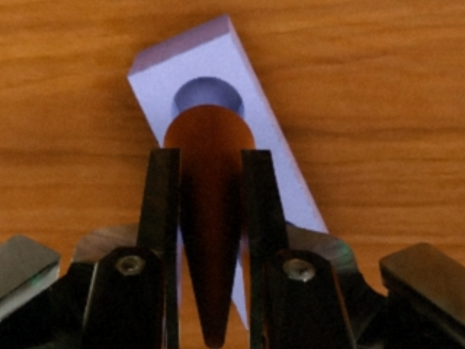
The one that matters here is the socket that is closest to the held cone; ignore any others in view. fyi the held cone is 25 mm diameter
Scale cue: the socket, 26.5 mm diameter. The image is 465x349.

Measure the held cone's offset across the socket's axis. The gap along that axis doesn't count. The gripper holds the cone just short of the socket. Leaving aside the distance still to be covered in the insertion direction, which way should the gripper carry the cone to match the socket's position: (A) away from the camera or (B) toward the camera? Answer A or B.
A
